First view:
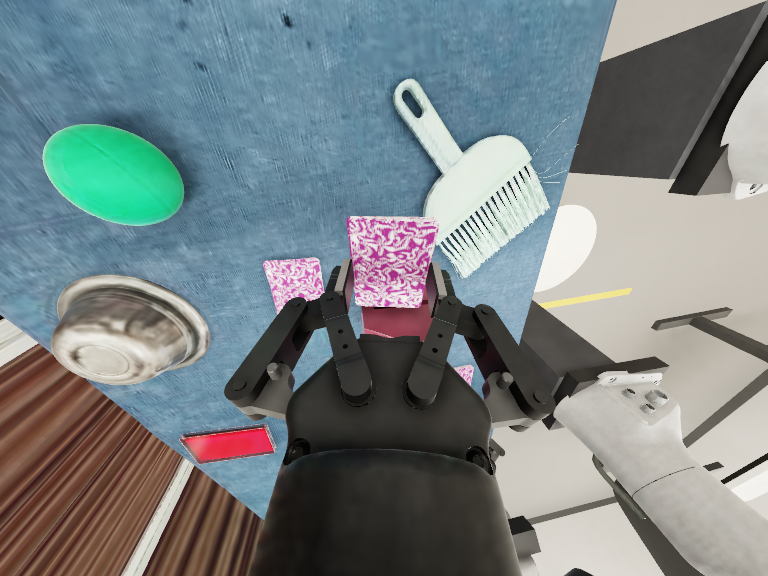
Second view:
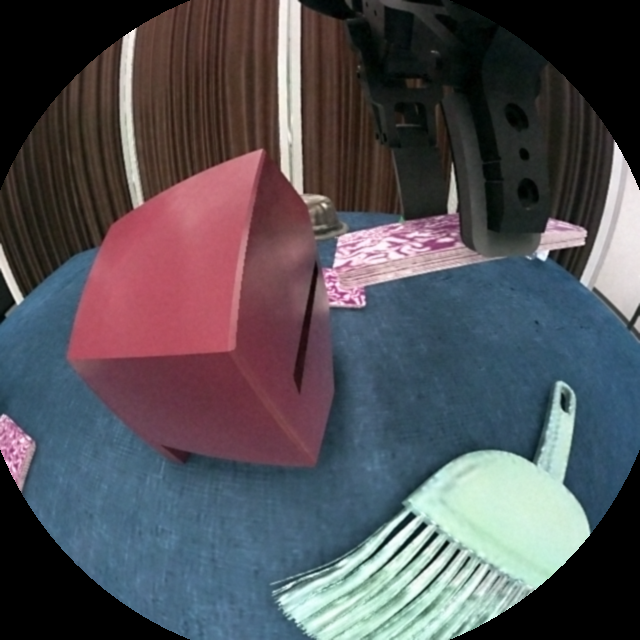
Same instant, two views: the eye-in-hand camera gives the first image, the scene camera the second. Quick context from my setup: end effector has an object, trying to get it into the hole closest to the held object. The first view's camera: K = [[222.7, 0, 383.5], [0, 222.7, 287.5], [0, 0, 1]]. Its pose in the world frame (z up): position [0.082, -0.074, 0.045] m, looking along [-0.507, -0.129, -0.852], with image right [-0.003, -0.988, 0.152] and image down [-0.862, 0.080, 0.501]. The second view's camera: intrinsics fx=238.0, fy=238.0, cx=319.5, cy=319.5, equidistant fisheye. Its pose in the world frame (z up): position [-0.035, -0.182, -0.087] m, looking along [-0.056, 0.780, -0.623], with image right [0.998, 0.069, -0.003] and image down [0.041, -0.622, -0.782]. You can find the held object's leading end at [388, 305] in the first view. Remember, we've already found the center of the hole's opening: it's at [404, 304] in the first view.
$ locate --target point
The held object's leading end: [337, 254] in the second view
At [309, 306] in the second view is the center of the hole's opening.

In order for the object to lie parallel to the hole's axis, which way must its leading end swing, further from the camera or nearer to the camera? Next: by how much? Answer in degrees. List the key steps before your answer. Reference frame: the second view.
If it were straight, the object would be seen about 86° from end-on
It's seen about 85° from end-on
Its rear end leans 86 - 85 = 1° nearer to the camera, so its leading end points further from the camera
So: 1° nearer
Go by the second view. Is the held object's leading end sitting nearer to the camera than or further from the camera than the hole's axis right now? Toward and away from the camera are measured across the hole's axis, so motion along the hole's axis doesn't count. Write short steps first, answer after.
The second view: leading end at [337, 254], hole at [309, 306]
The first view: leading end at [388, 305], hole at [404, 304]
Let g be the gap along the axis, d the offset away from the second view's camera, and s the offset downward in the second view
s ≈ -16.1 mm
In the second view it looks 11.9 mm out along the axis: 0.98 g + 0.21 d + 0.02 s = 11.9
In the first view it looks -14.1 mm across the axis (right is positive): -0.98 d + 0.18 s = -14.1
Solving: g = 10.0 mm, d = 11.4 mm
So: Further
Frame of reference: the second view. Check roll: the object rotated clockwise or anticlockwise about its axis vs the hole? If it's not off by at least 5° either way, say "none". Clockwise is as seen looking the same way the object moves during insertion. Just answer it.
Clockwise
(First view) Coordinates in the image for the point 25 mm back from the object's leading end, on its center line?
[389, 286]
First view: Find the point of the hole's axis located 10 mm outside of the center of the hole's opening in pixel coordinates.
[405, 297]
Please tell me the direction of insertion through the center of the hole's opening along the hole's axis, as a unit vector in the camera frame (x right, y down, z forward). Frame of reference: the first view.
[-0.03, 0.74, 0.67]
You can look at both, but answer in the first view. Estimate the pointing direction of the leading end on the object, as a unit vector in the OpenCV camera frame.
[-0.02, 0.68, 0.74]
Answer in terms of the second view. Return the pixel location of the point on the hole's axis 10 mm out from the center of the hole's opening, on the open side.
[341, 302]
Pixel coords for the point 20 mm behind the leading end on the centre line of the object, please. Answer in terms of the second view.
[392, 241]
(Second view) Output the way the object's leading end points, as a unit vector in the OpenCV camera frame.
[-0.95, 0.20, 0.22]
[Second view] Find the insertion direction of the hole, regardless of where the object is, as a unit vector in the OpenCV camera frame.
[-0.98, 0.12, 0.18]
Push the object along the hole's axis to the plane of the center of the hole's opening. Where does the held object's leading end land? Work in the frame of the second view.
[309, 258]
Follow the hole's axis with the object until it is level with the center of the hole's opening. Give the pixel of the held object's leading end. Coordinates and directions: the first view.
[387, 312]
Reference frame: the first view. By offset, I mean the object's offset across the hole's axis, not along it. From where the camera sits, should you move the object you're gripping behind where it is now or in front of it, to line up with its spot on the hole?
Behind
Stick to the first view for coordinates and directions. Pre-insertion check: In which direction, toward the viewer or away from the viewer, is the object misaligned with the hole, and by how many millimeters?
Toward the viewer, 13.1 mm
